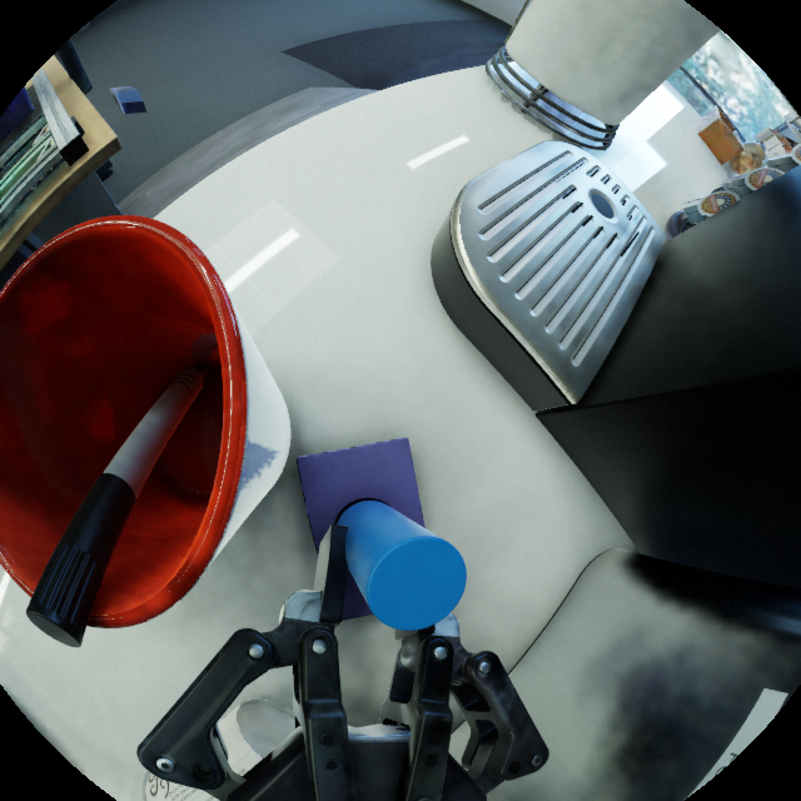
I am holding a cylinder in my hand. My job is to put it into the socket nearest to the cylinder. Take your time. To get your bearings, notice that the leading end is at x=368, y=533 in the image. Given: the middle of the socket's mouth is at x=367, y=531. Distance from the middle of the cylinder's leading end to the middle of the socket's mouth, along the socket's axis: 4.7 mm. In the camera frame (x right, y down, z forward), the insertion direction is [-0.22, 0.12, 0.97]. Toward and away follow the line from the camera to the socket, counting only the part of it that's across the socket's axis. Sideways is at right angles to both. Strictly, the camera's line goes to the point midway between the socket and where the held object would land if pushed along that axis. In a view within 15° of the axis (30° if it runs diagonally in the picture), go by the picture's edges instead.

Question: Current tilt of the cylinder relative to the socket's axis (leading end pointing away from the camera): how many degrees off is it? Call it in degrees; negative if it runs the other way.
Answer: -3
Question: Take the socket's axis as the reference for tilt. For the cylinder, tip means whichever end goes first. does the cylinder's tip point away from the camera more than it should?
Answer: no
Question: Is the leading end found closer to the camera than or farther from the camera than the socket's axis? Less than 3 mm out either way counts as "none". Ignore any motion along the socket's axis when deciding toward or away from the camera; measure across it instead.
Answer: none
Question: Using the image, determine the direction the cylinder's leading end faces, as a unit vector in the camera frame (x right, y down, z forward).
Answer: [-0.31, 0.11, 0.94]
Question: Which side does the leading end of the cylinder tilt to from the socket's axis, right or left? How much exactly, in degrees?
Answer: Left, 5°
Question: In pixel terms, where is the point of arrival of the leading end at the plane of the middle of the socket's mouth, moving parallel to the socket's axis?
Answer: x=367, y=530
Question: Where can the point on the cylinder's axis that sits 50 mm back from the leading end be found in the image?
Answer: x=407, y=575
